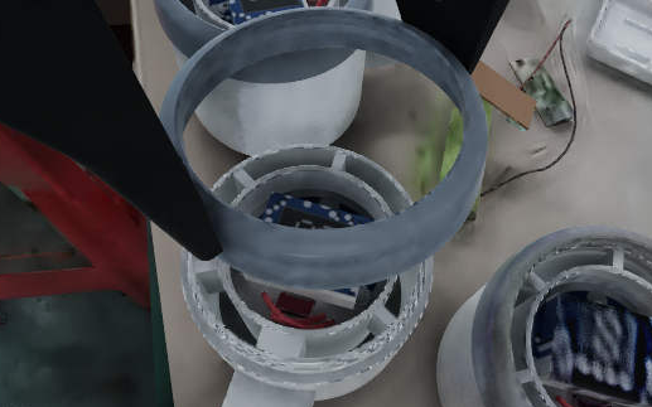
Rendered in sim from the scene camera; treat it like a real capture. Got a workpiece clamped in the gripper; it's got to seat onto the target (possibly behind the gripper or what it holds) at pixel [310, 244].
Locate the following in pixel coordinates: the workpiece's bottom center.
x=328, y=148

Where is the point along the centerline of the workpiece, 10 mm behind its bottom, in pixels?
x=325, y=111

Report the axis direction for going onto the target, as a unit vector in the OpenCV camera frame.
[-0.13, 0.36, 0.93]

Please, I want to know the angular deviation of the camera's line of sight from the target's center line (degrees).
22°

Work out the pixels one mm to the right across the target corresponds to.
4.7

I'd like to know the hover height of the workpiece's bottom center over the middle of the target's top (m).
0.0178 m

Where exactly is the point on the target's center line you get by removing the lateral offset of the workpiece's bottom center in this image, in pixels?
x=310, y=208

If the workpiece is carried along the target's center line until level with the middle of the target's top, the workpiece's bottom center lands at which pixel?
x=326, y=191

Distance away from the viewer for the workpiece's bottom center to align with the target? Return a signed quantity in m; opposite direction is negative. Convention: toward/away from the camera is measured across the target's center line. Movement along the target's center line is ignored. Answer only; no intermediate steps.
-0.0129

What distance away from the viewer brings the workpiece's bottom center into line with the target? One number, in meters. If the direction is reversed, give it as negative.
-0.0129

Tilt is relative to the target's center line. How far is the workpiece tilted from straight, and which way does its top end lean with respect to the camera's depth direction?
7 degrees, top end away from the camera
